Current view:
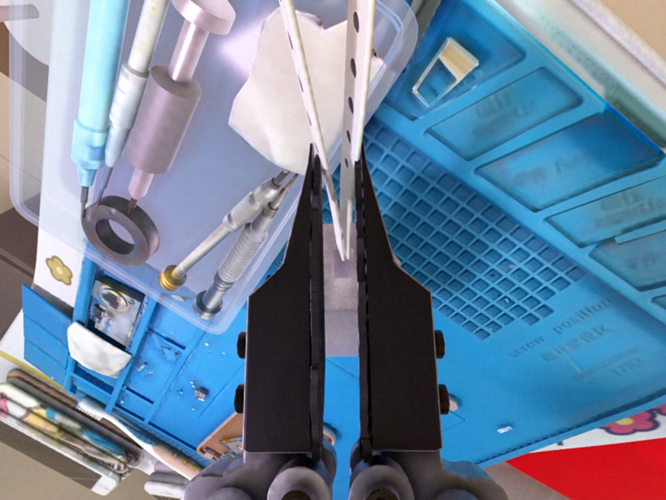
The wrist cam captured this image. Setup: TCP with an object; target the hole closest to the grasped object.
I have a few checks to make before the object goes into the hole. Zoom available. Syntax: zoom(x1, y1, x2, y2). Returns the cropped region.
zoom(290, 180, 400, 290)
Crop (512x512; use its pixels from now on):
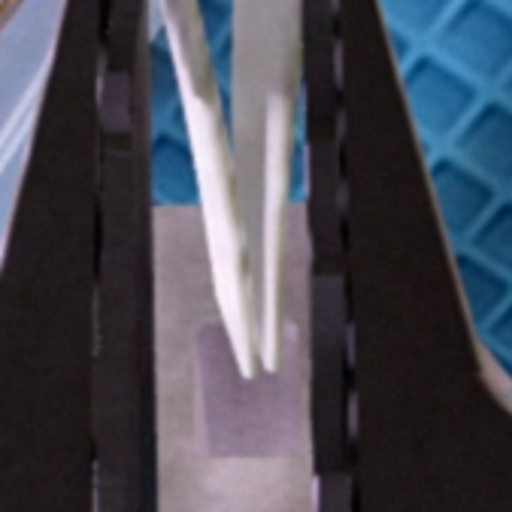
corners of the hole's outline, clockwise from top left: (195, 323), (298, 320), (300, 456), (193, 458)
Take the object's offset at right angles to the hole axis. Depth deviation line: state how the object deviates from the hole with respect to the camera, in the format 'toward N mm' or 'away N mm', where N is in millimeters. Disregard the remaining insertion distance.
away 3.2 mm
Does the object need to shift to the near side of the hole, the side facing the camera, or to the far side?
near
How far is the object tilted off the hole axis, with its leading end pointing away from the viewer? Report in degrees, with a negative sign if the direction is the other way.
+4.2
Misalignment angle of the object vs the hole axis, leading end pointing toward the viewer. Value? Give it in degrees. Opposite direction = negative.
-4.2
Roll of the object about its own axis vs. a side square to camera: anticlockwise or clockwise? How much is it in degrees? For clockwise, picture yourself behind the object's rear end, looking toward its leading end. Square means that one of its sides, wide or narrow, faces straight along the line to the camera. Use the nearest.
anticlockwise, 12.7 degrees
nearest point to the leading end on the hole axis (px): (245, 368)
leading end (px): (248, 329)
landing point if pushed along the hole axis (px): (250, 349)
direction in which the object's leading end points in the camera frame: [0.06, 0.47, 0.88]
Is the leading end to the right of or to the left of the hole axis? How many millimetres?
right, 0.5 mm
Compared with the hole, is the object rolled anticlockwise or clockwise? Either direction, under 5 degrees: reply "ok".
anticlockwise
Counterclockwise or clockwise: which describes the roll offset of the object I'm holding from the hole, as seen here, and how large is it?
Counterclockwise, 15.9°.
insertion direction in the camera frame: [0.06, 0.54, 0.84]
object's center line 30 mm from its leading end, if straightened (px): (229, 43)
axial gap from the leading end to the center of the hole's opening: 2.7 mm
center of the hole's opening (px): (246, 388)
